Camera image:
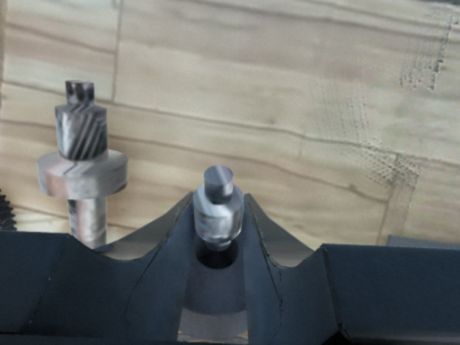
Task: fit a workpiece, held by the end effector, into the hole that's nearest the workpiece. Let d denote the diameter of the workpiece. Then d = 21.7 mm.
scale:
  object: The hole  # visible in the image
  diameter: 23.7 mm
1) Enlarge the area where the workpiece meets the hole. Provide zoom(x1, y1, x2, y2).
zoom(140, 110, 340, 310)
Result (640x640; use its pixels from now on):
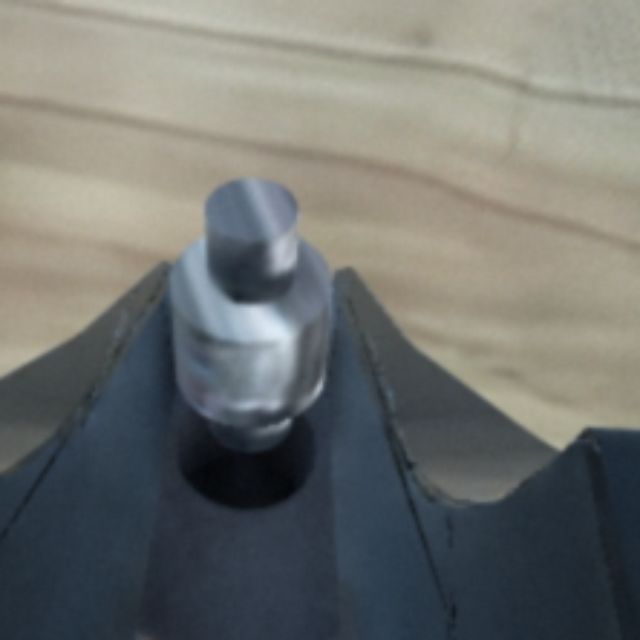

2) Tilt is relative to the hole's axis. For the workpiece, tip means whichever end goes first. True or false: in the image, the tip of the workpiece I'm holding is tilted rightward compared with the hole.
True

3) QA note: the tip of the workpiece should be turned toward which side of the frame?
Left

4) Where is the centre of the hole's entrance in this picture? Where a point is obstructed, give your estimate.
[245, 445]

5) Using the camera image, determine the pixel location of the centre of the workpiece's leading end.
[250, 417]

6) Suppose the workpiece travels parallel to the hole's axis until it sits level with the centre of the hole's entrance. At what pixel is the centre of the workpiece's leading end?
[245, 470]

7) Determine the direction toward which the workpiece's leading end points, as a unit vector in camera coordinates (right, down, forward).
[-0.03, 0.76, 0.65]

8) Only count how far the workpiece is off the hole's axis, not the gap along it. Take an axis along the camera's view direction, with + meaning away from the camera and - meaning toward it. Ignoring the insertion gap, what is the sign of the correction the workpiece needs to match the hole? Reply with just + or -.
+

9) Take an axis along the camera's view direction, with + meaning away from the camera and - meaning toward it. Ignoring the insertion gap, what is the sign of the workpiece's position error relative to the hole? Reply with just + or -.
-

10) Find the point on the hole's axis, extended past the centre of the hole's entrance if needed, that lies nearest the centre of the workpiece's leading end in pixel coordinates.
[251, 392]

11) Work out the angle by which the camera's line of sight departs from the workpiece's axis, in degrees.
37°

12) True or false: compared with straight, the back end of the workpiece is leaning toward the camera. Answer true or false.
false

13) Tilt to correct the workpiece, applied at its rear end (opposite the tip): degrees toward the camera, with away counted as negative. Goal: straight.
2°
